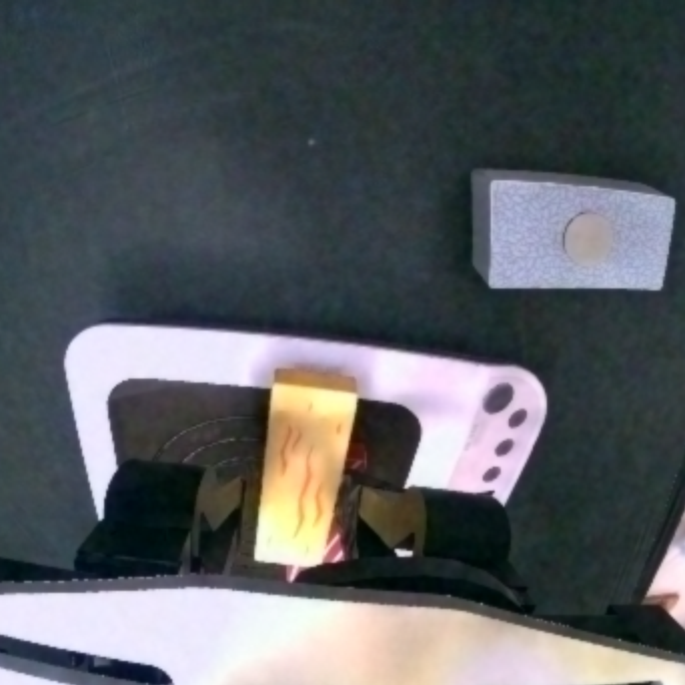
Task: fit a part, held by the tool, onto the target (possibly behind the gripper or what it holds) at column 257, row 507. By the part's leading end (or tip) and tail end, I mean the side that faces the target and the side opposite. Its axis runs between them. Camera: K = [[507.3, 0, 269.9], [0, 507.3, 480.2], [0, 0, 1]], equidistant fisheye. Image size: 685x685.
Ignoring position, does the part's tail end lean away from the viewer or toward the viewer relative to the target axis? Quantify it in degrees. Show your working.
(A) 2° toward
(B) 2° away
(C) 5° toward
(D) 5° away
Leading end at (301, 468)
10 mm back along its center line: (299, 487)
If it were straight, that would be at (300, 489)
The difference has a component of 1.8 px toward the viewer
At about 2.18 px/mm, that's 1.8 / 2.18 = 0.8 mm
Its tail end leans asin(0.8 / 10) = 5° that way, so its leading end points away from the viewer
So: C
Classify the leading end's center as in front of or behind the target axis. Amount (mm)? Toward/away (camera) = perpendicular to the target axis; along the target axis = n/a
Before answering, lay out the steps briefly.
Leading end at (301, 468), target at (257, 507)
Gap along the axis ≈ 11.8 mm
Pushed straight on, it lands at (302, 446)
Its miss has a component of 64.3 px toward the viewer
Scale that way ≈ 1.89 px/mm
Offset = 64.3 / 1.89 = 34.0 mm
So: 34.0 mm in front
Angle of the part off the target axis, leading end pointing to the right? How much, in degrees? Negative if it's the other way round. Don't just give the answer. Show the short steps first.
Leading end at (301, 468)
10 mm back along its center line: (299, 487)
If it were straight, that would be at (300, 489)
The difference has a component of 0.4 px to the left
At about 3.06 px/mm, that's 0.4 / 3.06 = 0.1 mm
Its tail end leans asin(0.1 / 10) = 1° that way, so its leading end points to the right
So: +1
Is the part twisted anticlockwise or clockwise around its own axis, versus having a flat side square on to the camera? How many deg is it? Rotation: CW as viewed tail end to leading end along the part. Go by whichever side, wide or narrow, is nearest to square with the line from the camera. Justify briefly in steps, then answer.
Across its leading end, its midline runs from (264, 464) to (337, 473)
Square to the camera, that would run from (264, 466) to (337, 471)
So it's rolled about 4° clockwise
So: 4° clockwise
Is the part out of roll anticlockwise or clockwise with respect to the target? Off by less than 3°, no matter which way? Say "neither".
neither
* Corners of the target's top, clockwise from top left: (55, 323), (491, 367), (384, 618), (116, 589)
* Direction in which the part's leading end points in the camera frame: [0.08, -0.63, 0.77]
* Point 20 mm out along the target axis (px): (252, 545)
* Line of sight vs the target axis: 47°
